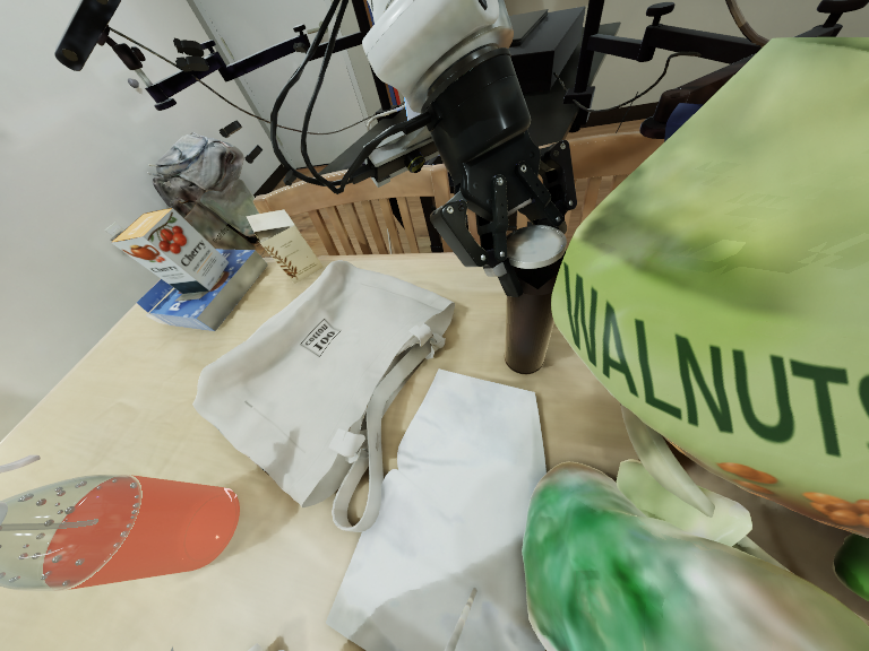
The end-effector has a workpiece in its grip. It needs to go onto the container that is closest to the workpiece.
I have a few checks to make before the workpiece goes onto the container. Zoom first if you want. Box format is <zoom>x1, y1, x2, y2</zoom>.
<zoom>460, 200, 590, 330</zoom>
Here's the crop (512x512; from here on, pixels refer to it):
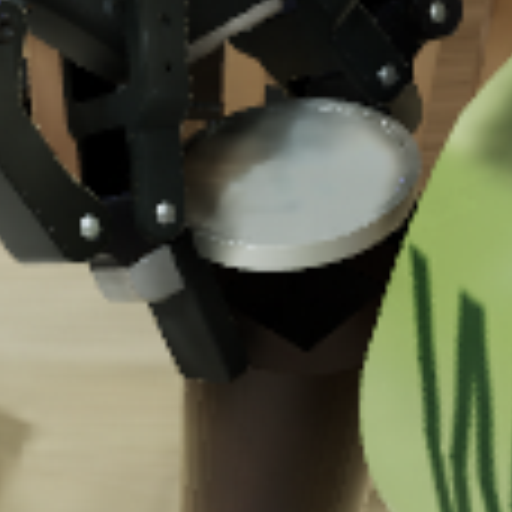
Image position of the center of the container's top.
(299, 291)
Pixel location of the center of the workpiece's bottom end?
(285, 193)
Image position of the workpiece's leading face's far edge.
(296, 123)
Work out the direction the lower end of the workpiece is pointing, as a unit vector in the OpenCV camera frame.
[0.26, 0.63, 0.73]
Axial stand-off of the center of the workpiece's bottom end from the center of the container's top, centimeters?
2.3 cm
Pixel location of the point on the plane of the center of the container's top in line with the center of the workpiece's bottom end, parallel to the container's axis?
(276, 266)
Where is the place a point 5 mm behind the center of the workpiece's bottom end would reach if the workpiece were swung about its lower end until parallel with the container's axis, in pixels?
(287, 176)
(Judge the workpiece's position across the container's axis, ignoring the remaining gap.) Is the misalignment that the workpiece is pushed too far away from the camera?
Yes
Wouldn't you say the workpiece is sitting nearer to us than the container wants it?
No
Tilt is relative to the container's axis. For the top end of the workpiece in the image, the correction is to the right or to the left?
right
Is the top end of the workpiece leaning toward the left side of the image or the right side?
Left side
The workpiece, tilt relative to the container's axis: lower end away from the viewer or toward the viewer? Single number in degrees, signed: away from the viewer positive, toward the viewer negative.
-4.0
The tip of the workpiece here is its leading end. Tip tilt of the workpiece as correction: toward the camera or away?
As correction, the tip should be tilted 4.0° away from the camera.
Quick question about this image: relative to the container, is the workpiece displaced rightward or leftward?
It's displaced leftward.
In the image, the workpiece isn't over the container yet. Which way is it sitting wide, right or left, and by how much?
Left, 6 mm
